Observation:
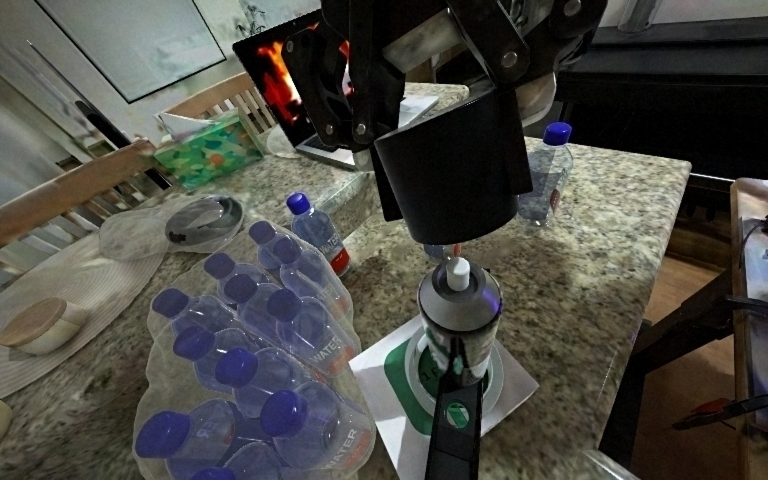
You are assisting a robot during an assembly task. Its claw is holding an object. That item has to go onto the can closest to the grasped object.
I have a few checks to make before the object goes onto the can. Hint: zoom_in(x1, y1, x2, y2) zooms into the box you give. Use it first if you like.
zoom_in(350, 110, 560, 320)
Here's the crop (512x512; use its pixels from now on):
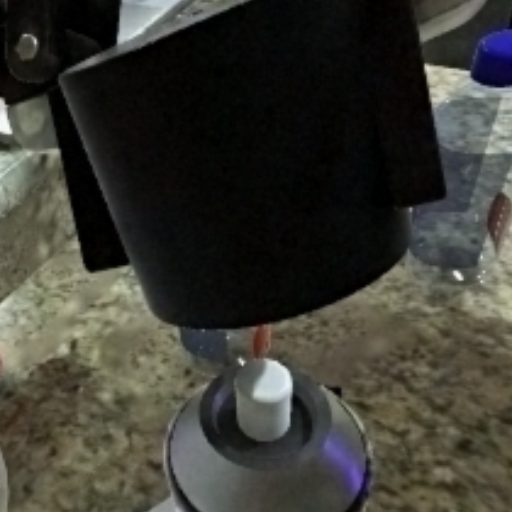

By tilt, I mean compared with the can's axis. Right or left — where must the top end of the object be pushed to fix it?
It must be pushed to the right.

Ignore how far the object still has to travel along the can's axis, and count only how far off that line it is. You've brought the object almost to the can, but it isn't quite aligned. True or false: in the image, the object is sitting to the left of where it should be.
False

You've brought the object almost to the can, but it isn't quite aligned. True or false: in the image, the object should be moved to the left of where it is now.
True

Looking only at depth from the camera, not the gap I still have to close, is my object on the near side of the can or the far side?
It's on the far side.

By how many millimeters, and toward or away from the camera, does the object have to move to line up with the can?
10.6 mm toward the camera.

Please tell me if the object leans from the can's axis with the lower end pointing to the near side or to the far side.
Near side

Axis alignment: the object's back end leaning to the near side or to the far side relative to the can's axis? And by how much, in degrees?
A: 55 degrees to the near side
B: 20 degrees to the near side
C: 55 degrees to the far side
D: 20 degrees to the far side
D
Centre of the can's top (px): (262, 378)
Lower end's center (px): (269, 260)
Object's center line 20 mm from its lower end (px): (240, 165)
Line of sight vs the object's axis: 66 degrees
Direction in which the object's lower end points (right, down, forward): [0.38, 0.84, 0.39]

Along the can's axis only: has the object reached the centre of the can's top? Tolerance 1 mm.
No
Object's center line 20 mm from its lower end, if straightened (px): (269, 178)
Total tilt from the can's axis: 24 degrees
